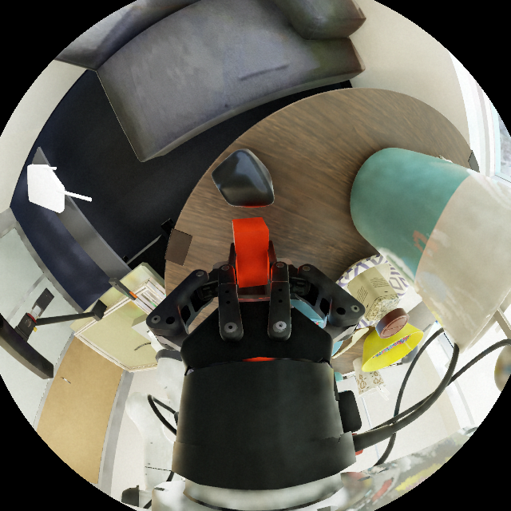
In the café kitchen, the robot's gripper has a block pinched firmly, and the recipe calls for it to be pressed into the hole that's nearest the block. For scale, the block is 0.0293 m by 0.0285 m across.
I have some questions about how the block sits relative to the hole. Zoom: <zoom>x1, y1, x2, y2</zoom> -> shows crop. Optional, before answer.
<zoom>190, 190, 320, 320</zoom>
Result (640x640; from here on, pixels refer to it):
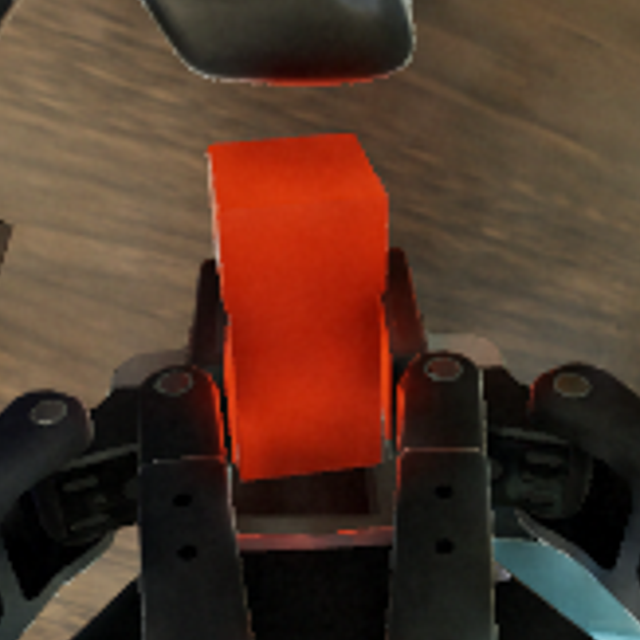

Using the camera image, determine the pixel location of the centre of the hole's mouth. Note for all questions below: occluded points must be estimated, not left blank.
[300, 463]

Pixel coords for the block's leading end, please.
[301, 428]

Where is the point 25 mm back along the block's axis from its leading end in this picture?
[297, 329]

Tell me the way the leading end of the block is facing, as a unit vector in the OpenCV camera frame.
[0.02, 0.84, 0.55]

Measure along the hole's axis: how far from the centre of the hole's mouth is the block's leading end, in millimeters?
2 mm

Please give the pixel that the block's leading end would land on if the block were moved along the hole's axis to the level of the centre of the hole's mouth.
[301, 435]

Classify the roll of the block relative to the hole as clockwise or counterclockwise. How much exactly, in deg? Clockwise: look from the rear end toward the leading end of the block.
7° counterclockwise

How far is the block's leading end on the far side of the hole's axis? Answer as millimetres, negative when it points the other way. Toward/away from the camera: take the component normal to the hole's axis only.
9

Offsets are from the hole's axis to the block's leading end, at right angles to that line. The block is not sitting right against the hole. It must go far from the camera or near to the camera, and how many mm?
Near to the camera, by 9 mm.

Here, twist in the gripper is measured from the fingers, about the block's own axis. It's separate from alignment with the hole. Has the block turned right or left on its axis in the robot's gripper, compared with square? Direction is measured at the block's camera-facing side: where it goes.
Right
